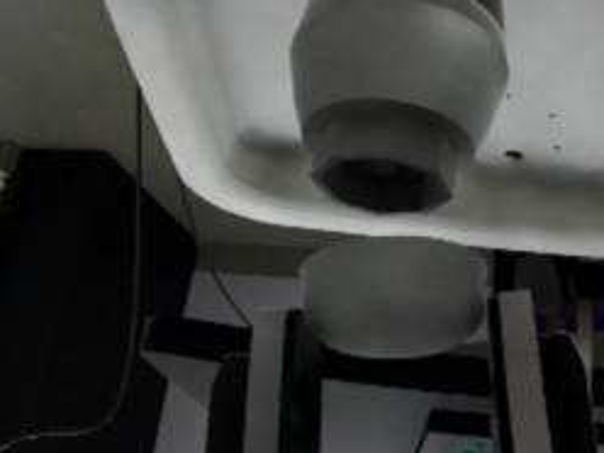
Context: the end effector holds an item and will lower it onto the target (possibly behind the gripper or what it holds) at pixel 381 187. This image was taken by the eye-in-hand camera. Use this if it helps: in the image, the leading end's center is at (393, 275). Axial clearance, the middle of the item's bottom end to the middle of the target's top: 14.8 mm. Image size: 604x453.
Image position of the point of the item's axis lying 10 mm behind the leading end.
(395, 334)
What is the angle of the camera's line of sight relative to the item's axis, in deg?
67.6
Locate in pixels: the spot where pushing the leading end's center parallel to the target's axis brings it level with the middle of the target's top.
(404, 191)
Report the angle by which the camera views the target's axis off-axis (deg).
64.5
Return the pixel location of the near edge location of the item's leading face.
(399, 235)
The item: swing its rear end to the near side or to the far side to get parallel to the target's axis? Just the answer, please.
Far side
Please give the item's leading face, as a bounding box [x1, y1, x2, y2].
[299, 235, 487, 307]
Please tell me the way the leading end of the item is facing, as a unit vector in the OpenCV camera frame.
[-0.02, -0.82, 0.57]
